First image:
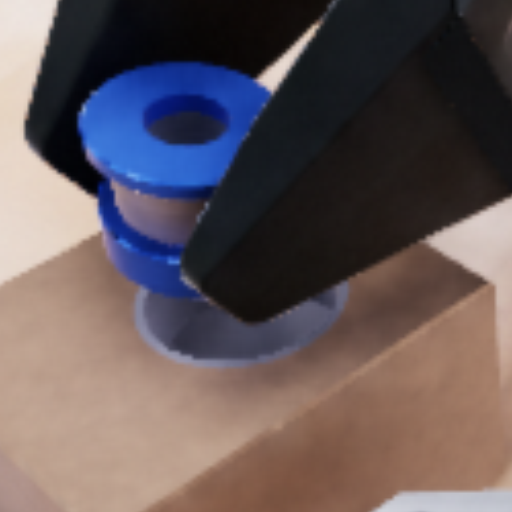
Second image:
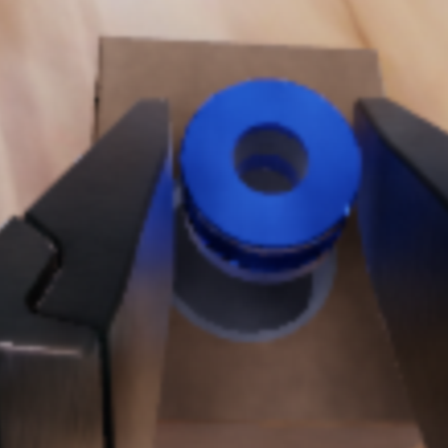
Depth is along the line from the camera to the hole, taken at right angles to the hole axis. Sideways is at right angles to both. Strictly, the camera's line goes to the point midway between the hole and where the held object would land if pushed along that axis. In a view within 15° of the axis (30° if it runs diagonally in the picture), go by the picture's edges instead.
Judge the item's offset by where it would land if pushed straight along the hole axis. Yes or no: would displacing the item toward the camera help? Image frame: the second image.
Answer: Yes
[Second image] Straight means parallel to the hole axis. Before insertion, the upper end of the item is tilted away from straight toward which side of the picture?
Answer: Left
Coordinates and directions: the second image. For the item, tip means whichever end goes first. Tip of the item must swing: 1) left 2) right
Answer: 1
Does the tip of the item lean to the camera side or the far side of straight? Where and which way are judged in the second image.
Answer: It leans to the far side, by 7.4°.
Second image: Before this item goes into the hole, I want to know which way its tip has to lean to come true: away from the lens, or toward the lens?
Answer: Toward the lens
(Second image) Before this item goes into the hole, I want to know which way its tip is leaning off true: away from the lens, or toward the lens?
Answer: Away from the lens
